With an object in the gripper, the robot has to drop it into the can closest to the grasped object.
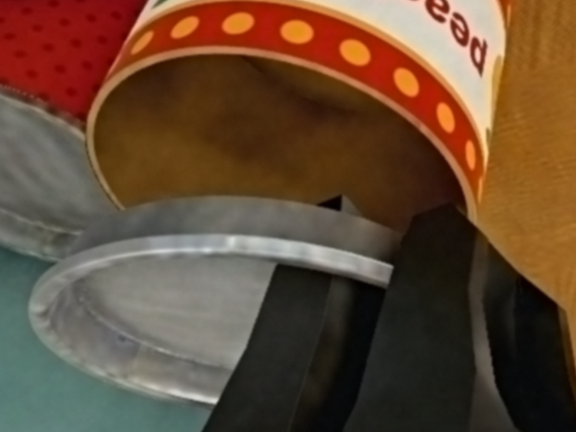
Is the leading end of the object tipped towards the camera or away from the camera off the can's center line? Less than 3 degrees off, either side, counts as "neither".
Towards
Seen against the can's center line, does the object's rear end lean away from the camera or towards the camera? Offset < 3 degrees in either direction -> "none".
Away
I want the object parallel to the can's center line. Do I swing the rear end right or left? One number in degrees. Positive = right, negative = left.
-9
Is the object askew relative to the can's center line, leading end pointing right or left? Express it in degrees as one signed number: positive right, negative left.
-9
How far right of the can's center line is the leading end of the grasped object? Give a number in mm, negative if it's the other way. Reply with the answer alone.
4
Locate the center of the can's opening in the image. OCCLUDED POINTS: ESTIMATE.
(280, 196)
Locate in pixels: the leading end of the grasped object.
(271, 296)
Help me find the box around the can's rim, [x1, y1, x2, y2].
[93, 53, 466, 298]
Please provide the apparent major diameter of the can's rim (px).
387
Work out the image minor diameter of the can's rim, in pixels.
221
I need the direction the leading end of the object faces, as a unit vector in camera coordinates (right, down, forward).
[0.05, -0.86, 0.50]
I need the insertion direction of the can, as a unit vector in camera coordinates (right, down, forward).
[0.18, -0.78, 0.60]
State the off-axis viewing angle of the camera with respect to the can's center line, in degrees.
55
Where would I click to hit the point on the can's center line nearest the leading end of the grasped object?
(248, 289)
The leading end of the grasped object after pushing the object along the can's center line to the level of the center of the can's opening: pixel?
(302, 202)
